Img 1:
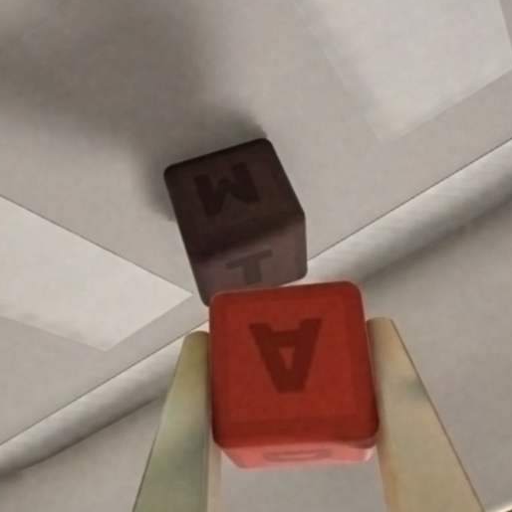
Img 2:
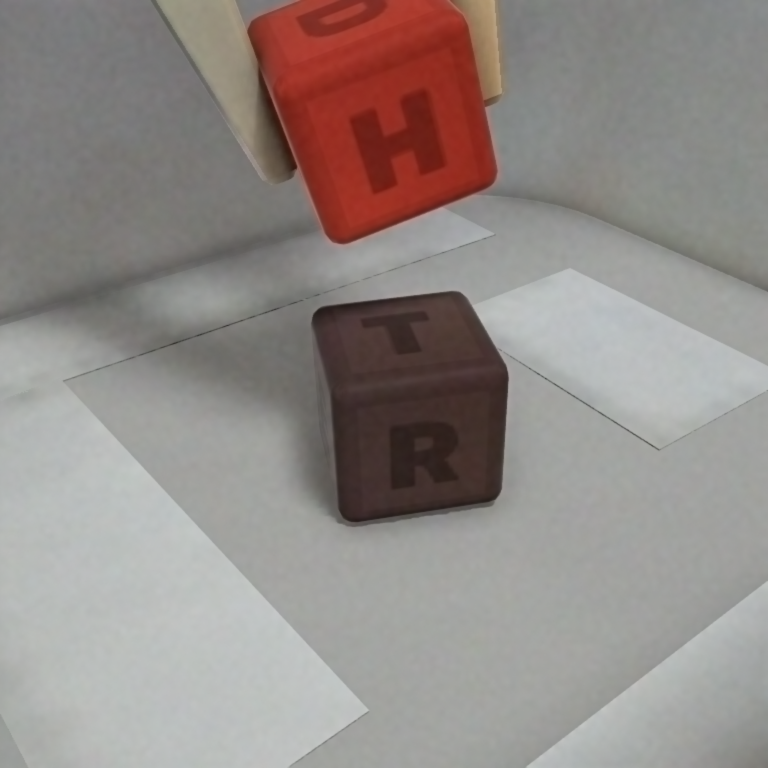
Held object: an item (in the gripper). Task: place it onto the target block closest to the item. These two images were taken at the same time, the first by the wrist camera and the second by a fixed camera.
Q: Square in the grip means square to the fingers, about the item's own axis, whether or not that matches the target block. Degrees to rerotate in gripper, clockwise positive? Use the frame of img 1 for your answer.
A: +2°

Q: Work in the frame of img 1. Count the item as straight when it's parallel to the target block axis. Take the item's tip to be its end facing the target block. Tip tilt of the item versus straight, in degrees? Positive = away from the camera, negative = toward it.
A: -6°

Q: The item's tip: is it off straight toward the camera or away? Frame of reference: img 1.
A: Toward, by 6°.

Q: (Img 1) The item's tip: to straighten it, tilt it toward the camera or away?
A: Away, by 6°.

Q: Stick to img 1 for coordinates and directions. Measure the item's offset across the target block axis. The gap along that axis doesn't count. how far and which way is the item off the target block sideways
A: 4.3 mm right

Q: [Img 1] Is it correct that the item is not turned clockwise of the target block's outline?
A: Yes

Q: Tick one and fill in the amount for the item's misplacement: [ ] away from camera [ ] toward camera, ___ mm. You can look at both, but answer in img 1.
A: Toward camera, 16.9 mm

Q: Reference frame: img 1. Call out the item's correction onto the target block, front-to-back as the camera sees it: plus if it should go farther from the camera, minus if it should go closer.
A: +16.9 mm

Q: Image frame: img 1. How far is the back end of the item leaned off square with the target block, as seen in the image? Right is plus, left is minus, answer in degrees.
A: -16°
